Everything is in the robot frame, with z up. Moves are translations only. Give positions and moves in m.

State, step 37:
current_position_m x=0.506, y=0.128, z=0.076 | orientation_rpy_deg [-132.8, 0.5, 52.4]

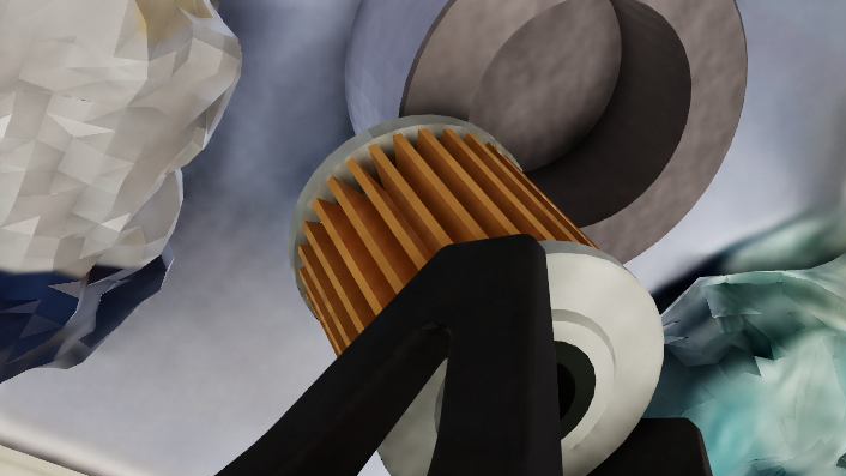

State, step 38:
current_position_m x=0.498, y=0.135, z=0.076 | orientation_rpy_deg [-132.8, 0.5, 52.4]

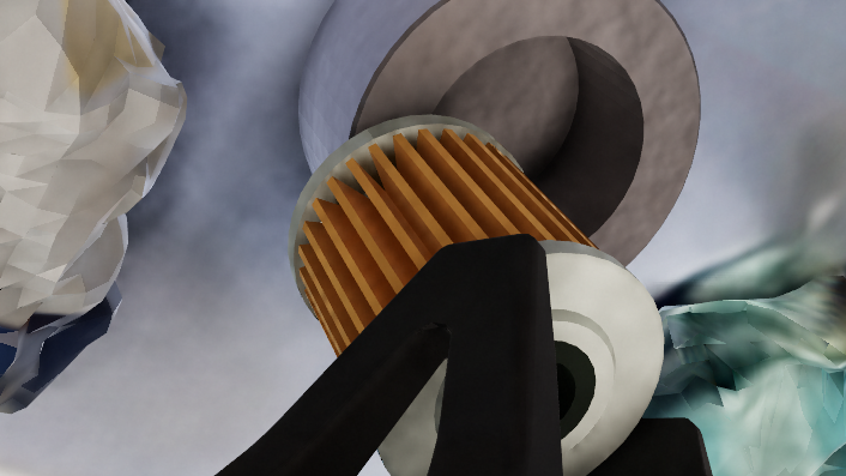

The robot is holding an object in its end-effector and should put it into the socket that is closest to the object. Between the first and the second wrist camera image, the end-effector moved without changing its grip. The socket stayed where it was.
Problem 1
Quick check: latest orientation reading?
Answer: [-132.8, 0.5, 52.4]
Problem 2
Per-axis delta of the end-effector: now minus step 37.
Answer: x=-0.008, y=0.007, z=0.000
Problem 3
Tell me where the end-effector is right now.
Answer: x=0.498, y=0.135, z=0.076
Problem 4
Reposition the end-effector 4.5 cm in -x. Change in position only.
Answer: x=-0.045, y=0.000, z=0.000
